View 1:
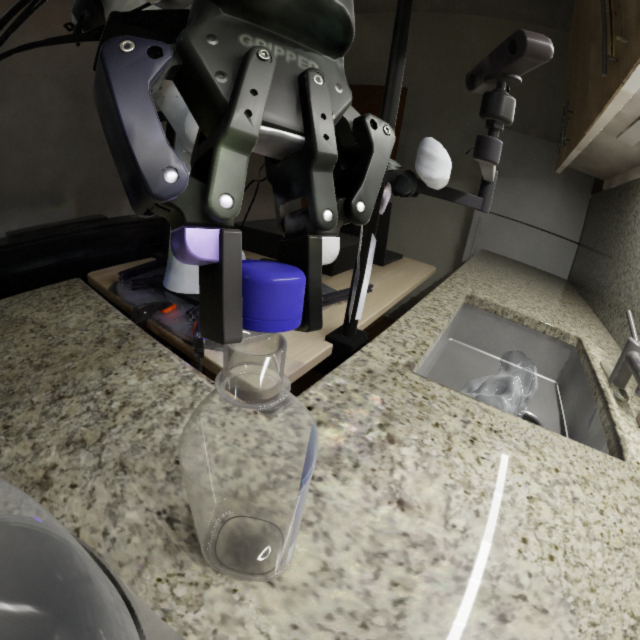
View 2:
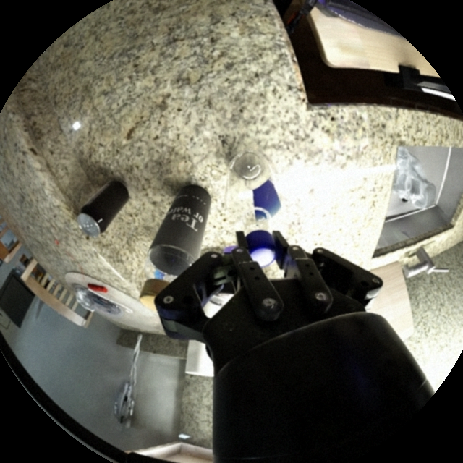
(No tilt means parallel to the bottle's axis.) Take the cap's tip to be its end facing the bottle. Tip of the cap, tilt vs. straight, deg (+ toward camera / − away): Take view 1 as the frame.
7°
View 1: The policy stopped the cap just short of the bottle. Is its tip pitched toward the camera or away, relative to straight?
Its tip is pitched toward the camera.
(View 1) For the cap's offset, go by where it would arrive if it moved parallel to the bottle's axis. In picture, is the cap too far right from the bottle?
Yes
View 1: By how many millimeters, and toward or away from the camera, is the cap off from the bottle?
2 mm toward the camera.
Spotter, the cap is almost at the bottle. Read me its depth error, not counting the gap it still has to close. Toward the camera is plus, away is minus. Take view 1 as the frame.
+2 mm
